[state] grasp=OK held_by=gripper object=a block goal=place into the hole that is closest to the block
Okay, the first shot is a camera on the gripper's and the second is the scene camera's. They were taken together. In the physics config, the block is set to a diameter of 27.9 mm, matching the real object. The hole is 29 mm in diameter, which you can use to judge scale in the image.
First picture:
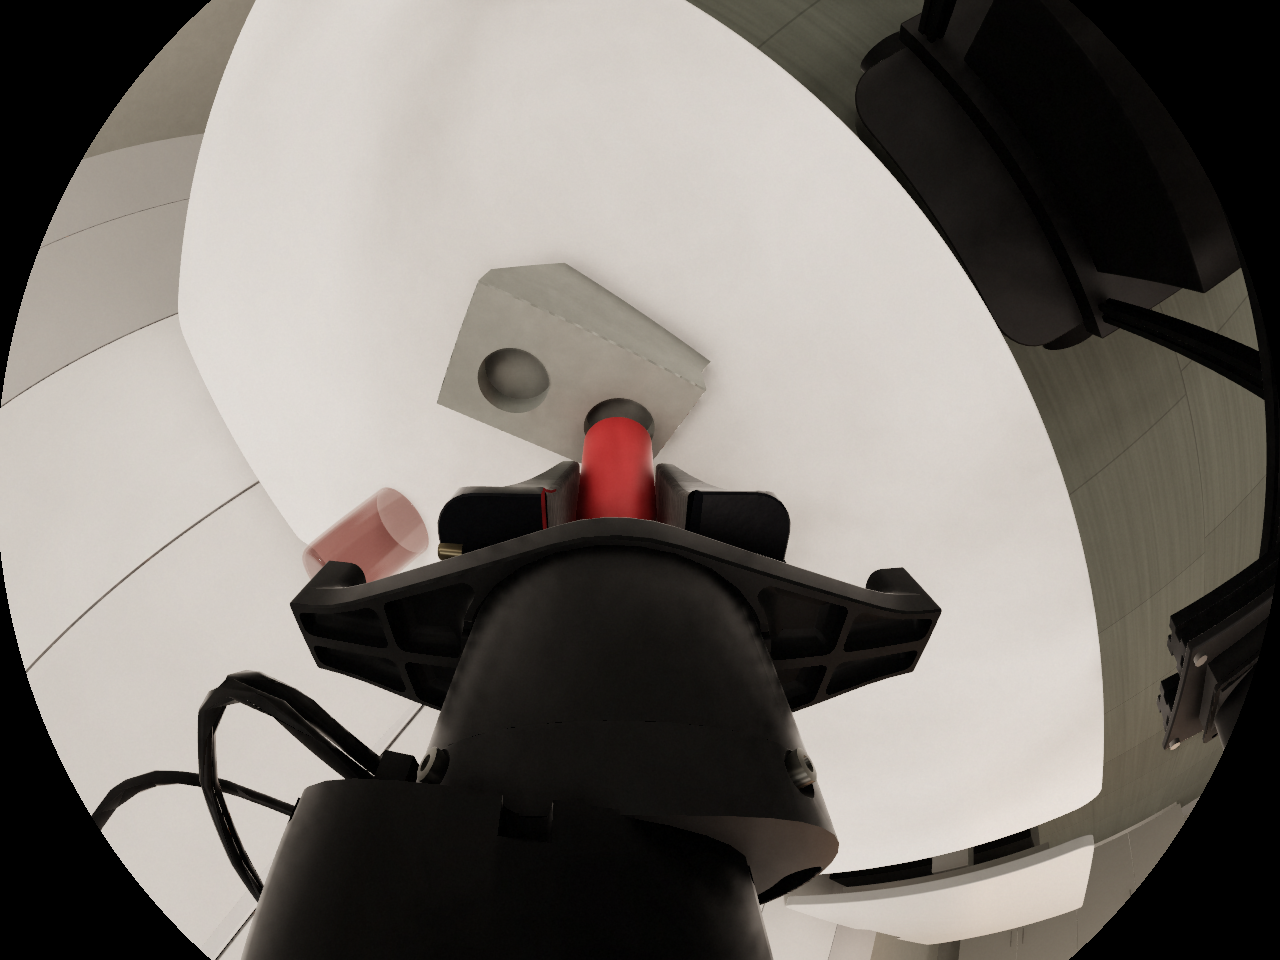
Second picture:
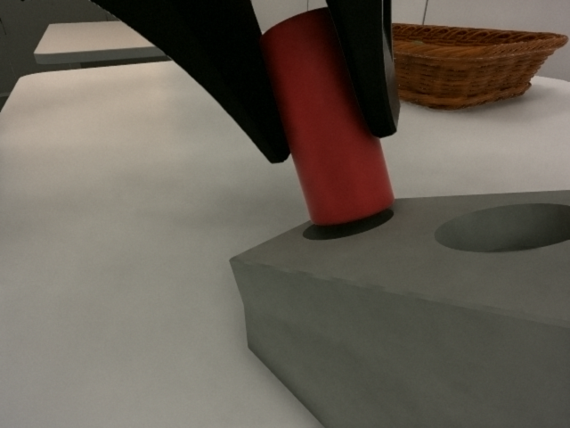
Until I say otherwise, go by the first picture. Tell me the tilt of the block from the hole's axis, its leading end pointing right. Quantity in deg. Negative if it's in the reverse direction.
-0.8
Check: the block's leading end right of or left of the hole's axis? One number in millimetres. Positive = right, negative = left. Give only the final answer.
-0.3
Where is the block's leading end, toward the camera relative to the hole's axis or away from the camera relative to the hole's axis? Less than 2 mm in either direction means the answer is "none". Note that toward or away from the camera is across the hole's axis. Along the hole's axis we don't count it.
away
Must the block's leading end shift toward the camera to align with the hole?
yes
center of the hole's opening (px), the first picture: [619, 428]
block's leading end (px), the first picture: [617, 444]
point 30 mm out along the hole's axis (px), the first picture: [617, 476]
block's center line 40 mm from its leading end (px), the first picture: [616, 513]
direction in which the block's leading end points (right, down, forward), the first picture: [-0.03, -0.66, 0.75]
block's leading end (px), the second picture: [352, 210]
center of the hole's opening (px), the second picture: [347, 222]
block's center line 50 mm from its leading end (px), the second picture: [309, 55]
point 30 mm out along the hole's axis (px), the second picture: [322, 128]
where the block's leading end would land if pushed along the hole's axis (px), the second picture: [353, 216]
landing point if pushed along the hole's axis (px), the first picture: [617, 441]
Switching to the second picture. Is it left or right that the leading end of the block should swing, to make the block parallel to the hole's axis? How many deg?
left, 0.8°
